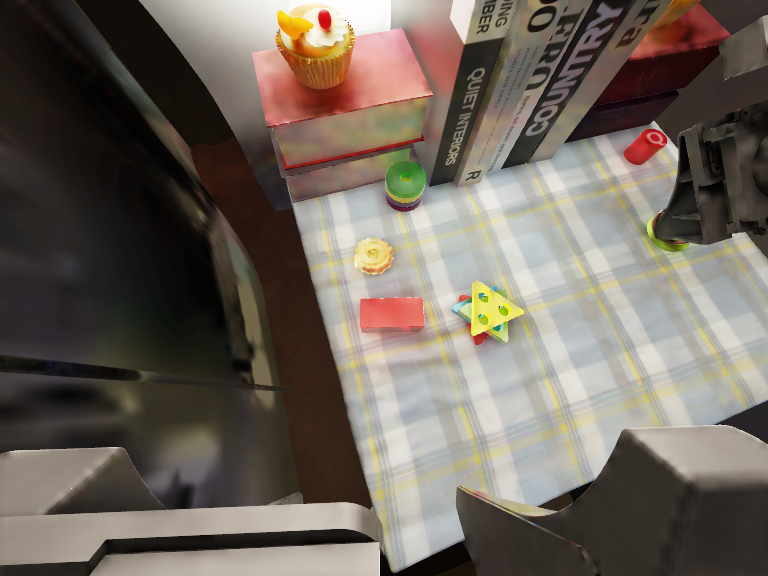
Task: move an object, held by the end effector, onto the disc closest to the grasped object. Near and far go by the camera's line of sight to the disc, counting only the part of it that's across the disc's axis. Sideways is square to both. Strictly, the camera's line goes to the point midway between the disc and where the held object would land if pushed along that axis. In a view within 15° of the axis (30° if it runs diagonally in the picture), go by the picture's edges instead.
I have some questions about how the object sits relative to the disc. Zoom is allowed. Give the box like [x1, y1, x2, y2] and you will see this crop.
[610, 210, 710, 310]
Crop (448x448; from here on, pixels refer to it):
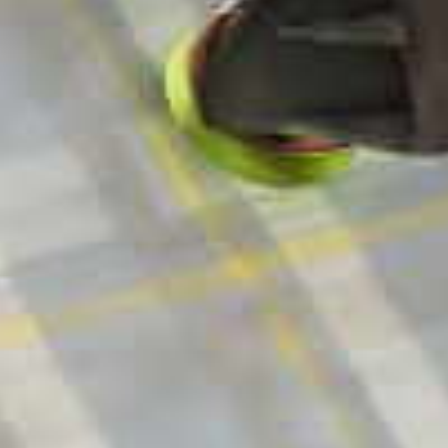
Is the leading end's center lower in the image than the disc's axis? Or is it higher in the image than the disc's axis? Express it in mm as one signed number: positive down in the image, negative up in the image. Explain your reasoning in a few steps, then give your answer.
Leading end at [288, 75], disc at [273, 94]
Gap along the axis ≈ 4.5 mm
Pushed straight on, it lands at [271, 84]
Its miss has a component of 10.3 px up in the image
Scale that way ≈ 4.23 px/mm
Offset = 10.3 / 4.23 = 2.4 mm
Final answer: -2.4
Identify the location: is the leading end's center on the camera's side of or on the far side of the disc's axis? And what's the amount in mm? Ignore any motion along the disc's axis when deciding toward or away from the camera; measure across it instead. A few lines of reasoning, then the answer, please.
Leading end at [288, 75], disc at [273, 94]
Gap along the axis ≈ 4.5 mm
Pushed straight on, it lands at [271, 84]
Its miss has a component of 6.1 px away from the camera
Scale that way ≈ 3.25 px/mm
Offset = 6.1 / 3.25 = 1.9 mm
Final answer: 1.9 mm to the far side
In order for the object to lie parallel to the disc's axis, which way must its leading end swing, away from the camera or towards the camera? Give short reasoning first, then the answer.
If it were straight, the object would be seen about 53° from end-on
It's seen about 43° from end-on
Its tail end leans 53 - 43 = 10° towards the camera, so its leading end points away from the camera
Final answer: Towards
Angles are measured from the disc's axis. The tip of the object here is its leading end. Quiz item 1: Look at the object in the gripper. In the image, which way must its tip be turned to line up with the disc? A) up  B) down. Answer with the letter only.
B
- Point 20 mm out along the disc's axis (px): [351, 52]
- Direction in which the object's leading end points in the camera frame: [0.11, 0.20, 0.97]
